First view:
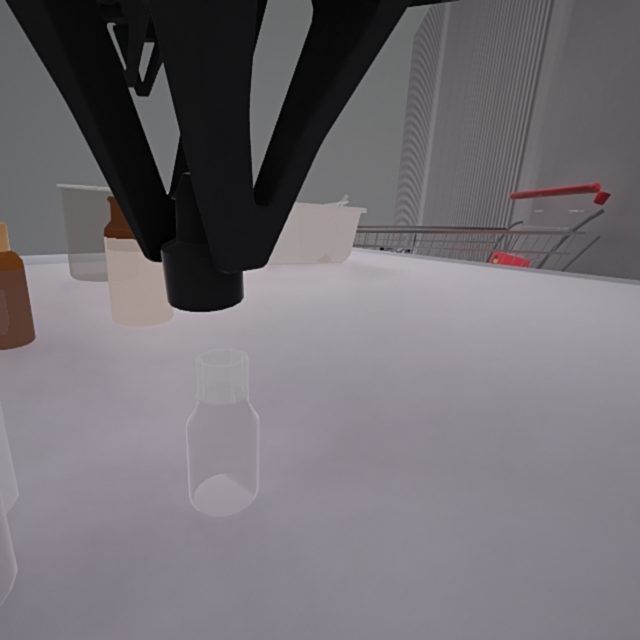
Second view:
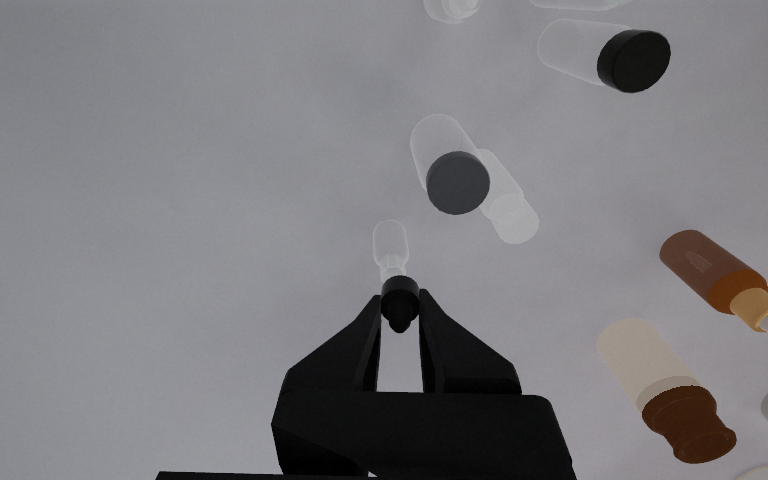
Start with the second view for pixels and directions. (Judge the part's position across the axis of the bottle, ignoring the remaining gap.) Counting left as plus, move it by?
2.6 mm

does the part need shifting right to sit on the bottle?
no

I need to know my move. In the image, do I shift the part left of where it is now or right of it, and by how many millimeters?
Left of it, 2.6 mm

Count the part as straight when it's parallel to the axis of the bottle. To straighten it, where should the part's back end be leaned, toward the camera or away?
It should be leaned away from the camera.

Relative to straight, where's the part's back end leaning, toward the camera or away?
It's leaning toward the camera.

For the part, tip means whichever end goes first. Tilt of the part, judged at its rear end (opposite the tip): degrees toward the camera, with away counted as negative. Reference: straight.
9°

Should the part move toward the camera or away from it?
away

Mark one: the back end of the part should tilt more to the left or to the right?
right
